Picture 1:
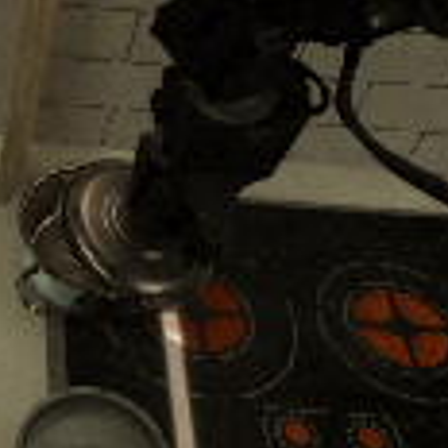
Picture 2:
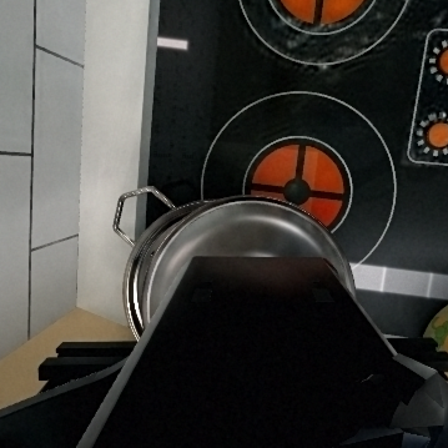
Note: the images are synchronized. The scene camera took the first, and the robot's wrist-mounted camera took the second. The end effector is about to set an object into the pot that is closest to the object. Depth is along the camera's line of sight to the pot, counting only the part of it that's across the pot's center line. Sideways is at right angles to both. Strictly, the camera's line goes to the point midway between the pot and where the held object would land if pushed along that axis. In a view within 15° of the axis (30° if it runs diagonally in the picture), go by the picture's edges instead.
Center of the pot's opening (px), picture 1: [107, 226]
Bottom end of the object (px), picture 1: [136, 230]
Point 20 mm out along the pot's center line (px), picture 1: [115, 202]
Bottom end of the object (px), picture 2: [250, 301]
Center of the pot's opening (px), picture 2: [220, 300]
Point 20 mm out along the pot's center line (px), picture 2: [210, 321]
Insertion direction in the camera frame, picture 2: [0.08, -0.12, 0.99]
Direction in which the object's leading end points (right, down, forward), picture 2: [-0.06, 0.08, 0.99]
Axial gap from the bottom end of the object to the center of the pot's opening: 17.2 mm
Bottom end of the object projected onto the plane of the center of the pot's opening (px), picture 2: [255, 285]
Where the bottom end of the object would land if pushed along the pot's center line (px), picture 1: [129, 250]
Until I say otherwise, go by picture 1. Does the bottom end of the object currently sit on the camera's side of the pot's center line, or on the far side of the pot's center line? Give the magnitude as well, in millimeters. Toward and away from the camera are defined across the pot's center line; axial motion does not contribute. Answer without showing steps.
Camera's side, 11.6 mm
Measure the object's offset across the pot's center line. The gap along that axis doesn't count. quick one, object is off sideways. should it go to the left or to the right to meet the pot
to the left
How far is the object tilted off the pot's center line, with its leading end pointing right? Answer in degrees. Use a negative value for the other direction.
-14
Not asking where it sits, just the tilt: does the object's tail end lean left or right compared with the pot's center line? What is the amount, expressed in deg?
Right, 14°
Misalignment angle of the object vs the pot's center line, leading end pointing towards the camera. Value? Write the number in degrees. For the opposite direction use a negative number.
-2
